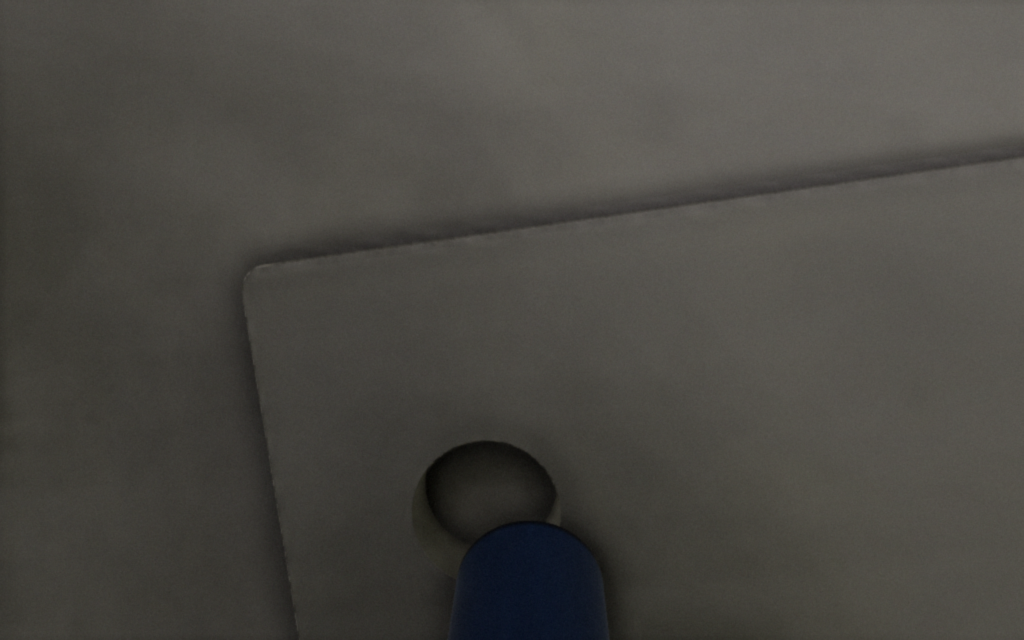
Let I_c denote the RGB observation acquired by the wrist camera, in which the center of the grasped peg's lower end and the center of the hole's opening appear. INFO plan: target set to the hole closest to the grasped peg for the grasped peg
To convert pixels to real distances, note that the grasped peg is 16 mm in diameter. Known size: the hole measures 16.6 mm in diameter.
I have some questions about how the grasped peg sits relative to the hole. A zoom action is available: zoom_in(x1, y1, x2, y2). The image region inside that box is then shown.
zoom_in(250, 210, 680, 640)
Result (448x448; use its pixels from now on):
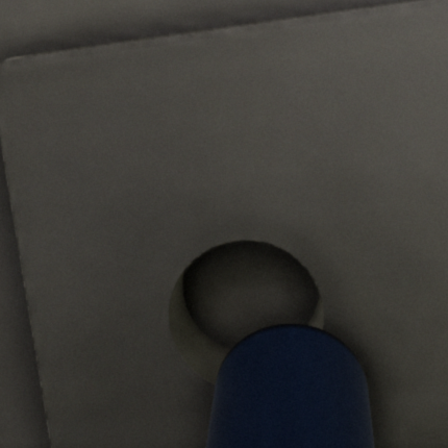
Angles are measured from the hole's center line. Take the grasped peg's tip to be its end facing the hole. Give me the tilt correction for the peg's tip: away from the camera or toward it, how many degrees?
Away from the camera, 11°
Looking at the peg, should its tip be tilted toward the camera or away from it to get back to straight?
away
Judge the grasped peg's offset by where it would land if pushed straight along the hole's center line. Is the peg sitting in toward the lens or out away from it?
out
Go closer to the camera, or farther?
Closer.
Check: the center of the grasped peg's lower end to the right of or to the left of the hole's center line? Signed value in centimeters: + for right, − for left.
+0.5
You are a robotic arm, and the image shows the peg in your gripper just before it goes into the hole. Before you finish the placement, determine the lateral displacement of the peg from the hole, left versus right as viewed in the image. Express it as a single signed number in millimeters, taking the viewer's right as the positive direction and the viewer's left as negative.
+5 mm
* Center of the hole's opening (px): [246, 316]
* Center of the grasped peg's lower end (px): [291, 390]
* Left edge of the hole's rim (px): [169, 310]
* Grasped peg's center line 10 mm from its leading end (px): [290, 446]
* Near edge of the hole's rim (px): [251, 240]
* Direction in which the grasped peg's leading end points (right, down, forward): [0.03, -0.28, 0.96]
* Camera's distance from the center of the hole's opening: 11.4 cm
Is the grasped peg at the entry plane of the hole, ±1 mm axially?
No
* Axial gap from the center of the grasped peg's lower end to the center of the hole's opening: 0.5 cm
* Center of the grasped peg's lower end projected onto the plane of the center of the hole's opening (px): [291, 373]
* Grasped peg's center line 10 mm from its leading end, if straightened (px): [291, 427]
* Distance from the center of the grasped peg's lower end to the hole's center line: 0.8 cm
